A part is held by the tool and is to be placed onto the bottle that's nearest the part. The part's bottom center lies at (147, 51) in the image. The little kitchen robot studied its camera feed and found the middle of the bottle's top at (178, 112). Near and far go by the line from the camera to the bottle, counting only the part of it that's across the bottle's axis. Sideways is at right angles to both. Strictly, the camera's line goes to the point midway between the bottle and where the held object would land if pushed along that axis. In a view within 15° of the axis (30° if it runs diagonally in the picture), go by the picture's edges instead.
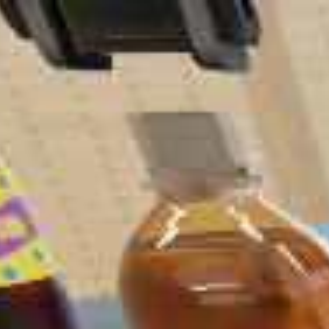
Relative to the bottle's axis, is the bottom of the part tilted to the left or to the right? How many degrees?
2° right
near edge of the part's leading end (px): (147, 53)
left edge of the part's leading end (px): (79, 51)
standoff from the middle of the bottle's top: 14.6 mm
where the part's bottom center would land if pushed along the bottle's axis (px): (170, 112)
